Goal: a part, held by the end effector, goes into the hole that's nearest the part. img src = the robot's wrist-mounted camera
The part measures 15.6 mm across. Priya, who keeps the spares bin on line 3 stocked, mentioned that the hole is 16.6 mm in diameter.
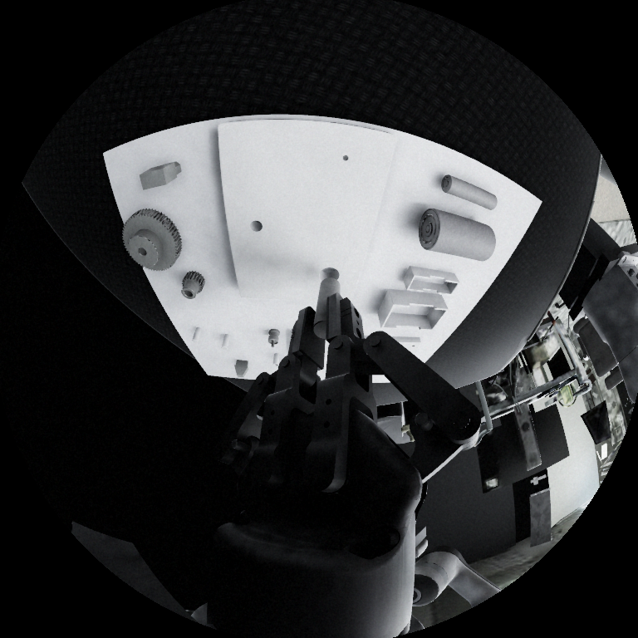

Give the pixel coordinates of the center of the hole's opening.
(329, 275)
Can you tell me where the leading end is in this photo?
(330, 286)
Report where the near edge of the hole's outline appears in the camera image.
(328, 267)
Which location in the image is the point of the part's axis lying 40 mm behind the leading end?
(326, 320)
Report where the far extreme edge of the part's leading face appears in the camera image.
(330, 294)
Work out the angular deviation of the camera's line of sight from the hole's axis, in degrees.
41°
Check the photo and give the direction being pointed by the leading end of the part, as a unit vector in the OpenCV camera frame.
[0.10, -0.66, 0.75]
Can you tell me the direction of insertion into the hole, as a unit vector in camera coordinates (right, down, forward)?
[-0.02, -0.79, 0.62]
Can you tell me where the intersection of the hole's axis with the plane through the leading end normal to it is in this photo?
(330, 289)
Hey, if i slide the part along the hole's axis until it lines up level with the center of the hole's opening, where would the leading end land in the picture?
(329, 272)
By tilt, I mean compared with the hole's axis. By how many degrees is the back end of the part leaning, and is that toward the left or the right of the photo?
5°, toward the left.
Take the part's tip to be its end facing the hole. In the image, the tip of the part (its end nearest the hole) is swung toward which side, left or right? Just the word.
right
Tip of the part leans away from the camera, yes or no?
Yes
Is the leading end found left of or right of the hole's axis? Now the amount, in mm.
Right, 0.3 mm
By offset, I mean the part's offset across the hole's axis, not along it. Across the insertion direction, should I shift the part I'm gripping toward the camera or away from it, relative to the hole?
I should shift it away from the camera.
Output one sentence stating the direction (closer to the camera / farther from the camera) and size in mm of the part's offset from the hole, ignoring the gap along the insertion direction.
The part is 3.6 mm closer to the camera.
